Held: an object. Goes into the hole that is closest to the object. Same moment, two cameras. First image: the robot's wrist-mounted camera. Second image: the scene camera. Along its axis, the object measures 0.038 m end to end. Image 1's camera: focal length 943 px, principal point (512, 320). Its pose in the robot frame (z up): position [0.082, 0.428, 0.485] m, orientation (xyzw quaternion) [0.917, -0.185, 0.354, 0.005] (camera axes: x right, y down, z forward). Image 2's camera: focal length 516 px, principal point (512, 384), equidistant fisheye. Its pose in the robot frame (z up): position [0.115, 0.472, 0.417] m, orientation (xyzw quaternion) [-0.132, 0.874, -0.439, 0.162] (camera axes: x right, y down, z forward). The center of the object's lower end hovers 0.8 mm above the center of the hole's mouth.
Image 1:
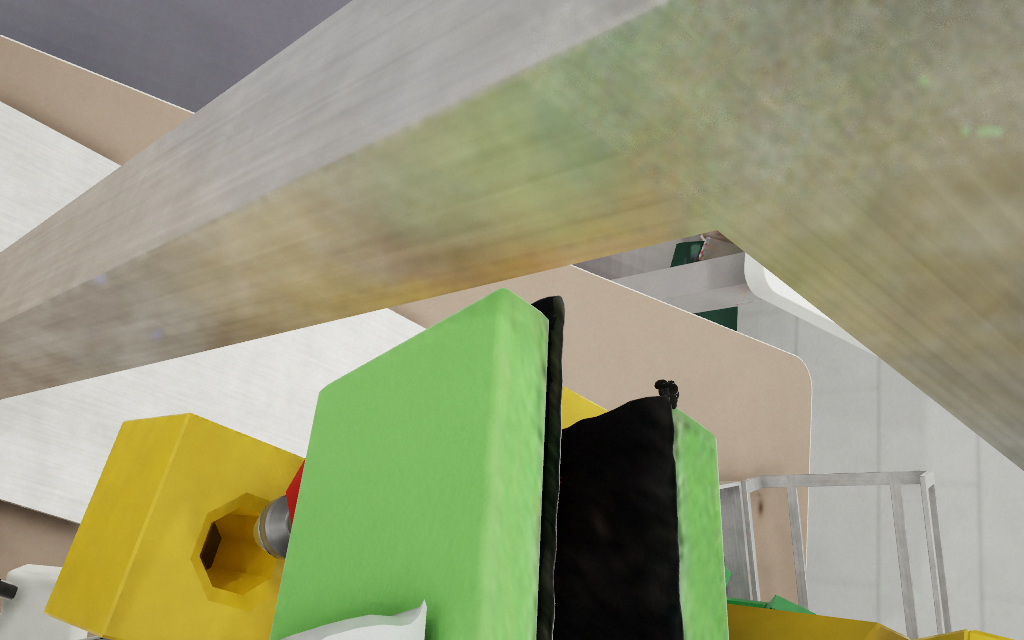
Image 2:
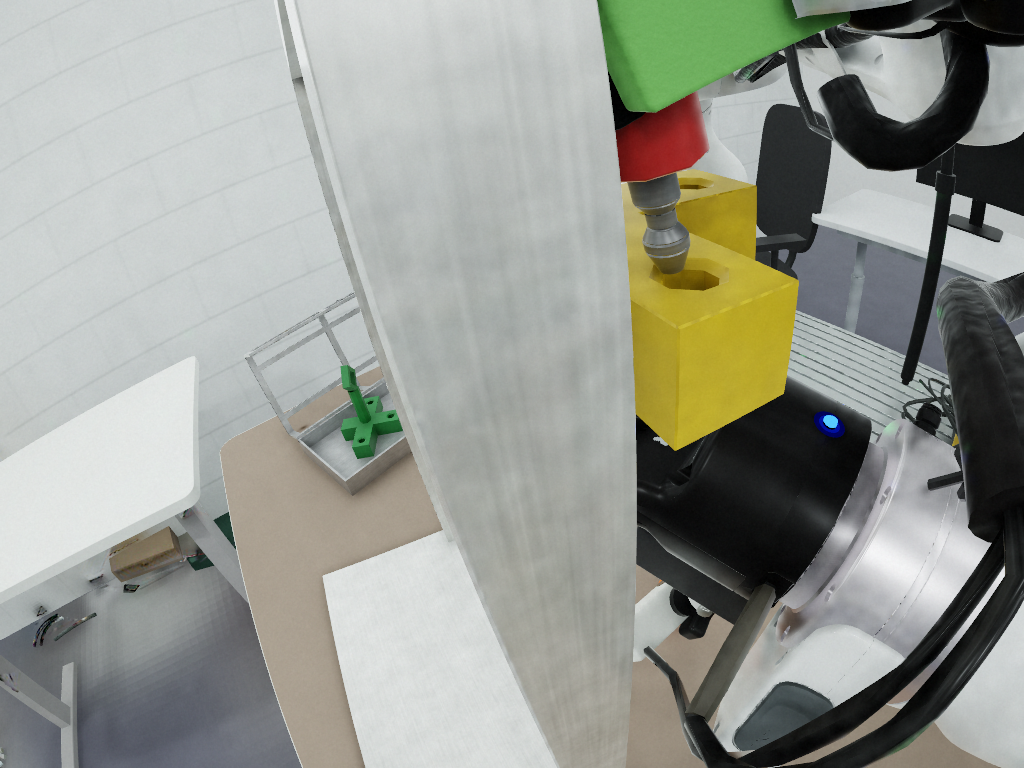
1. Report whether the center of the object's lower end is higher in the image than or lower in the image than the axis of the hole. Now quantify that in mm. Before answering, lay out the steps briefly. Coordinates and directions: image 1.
Leading end at (267, 532), hole at (247, 551)
Gap along the axis ≈ 0.8 mm
Pushed straight in, it lands at (263, 531)
Its miss has a component of 21.4 px toward the top of the picture
Scale that way ≈ 9.26 px/mm
Offset = 21.4 / 9.26 = 2.3 mm
Answer: higher, 2.3 mm
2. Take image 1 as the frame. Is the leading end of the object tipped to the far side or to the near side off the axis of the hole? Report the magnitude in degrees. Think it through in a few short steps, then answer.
Leading end at (267, 532)
10 mm back along its center line: (317, 521)
If it were straight, that would be at (311, 536)
The difference has a component of 4.4 px to the far side
At about 8.47 px/mm, that's 4.4 / 8.47 = 0.5 mm
Its rear end leans asin(0.5 / 10) = 3° that way, so its leading end points to the near side
Answer: near side, 3°
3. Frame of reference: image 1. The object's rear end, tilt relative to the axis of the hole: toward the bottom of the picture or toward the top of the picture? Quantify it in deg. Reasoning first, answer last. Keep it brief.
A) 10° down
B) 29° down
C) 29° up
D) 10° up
Leading end at (267, 532)
10 mm back along its center line: (317, 521)
If it were straight, that would be at (311, 536)
The difference has a component of 16.5 px toward the top of the picture
At about 9.85 px/mm, that's 16.5 / 9.85 = 1.7 mm
Its rear end leans asin(1.7 / 10) = 10° that way, so its leading end points toward the bottom of the picture
Answer: D
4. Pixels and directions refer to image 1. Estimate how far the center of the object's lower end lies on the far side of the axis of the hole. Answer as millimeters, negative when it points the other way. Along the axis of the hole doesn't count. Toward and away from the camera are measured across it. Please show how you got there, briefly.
Image 1: leading end at (267, 532), hole at (247, 551)
Image 2: leading end at (672, 269), hole at (689, 272)
Let g be the gap along the axis, d the offset away from image 1's camera, and s the offset downward in image 1
s ≈ -2.3 mm
In image 1 it looks 1.7 mm out along the axis: 0.43 g + 0.9 d + 0.02 s = 1.7
In image 2 it looks 0.4 mm out along the axis: 0.92 g + 0.26 d + 0.31 s = 0.4
Solving: g = 0.8 mm, d = 1.6 mm
Answer: 1.6
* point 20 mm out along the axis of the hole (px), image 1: (340, 564)
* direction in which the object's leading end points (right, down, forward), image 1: [-0.70, 0.27, 0.66]
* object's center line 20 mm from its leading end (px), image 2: (642, 142)
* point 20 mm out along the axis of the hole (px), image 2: (684, 141)
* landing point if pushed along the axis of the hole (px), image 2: (672, 274)
